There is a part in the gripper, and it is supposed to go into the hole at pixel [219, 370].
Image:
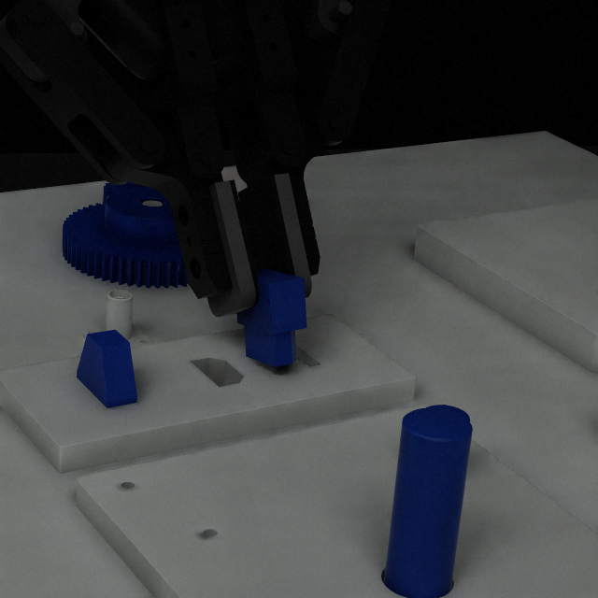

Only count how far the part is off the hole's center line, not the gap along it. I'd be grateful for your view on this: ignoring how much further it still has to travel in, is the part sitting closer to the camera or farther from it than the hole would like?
farther
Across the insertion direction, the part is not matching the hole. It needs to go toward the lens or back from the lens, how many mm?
Toward the lens, 5 mm.
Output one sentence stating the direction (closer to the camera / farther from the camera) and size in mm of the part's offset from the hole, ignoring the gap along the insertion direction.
The part is 5 mm farther from the camera.
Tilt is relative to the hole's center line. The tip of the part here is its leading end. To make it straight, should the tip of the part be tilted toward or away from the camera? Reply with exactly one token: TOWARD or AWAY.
AWAY
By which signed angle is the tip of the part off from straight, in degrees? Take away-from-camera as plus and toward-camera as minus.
-11°
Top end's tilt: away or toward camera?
away
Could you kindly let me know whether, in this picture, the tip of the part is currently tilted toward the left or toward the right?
The tip is tilted toward the right.
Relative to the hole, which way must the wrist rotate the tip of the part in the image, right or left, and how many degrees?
Left, 8 degrees
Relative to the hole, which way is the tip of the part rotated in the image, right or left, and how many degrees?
Right, 8 degrees
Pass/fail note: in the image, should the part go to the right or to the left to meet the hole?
To the left
